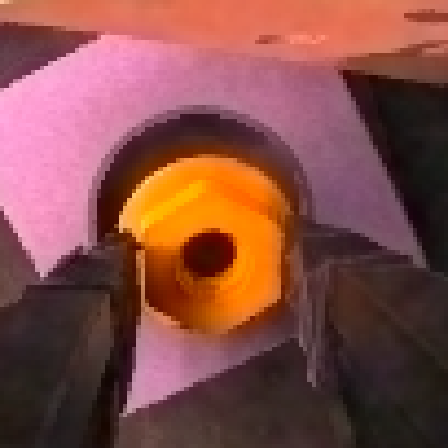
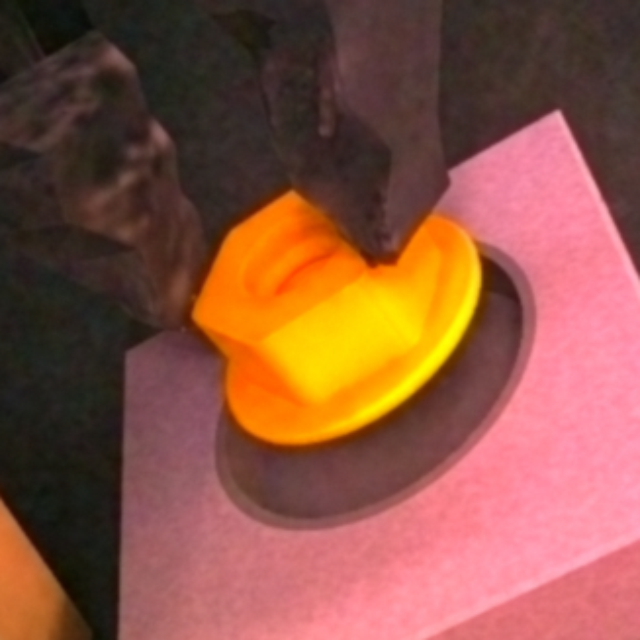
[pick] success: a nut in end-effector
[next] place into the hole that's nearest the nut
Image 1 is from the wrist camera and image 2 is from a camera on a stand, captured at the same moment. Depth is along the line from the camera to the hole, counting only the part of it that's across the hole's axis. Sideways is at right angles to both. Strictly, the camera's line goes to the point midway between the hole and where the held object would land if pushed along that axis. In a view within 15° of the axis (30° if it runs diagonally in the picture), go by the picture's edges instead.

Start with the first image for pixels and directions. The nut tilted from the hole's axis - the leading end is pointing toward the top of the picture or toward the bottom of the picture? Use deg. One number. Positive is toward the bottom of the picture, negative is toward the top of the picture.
-1
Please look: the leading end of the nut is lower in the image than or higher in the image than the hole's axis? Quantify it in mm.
4.0 mm lower
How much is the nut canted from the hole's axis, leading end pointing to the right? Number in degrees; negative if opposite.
-1
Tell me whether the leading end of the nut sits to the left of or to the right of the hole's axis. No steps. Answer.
right
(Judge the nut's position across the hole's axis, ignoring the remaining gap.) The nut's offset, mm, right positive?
1.2 mm
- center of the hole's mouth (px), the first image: (200,220)
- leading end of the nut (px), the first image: (207,245)
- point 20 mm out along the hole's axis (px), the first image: (205,249)
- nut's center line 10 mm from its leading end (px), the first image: (211,261)
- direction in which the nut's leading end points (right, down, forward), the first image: [-0.01, -0.20, 0.98]
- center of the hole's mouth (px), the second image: (367,374)
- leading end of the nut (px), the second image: (354,331)
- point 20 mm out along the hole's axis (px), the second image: (266,251)
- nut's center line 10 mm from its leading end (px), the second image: (305,269)
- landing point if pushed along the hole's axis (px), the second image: (369,348)
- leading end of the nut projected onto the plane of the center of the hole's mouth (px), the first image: (207,240)
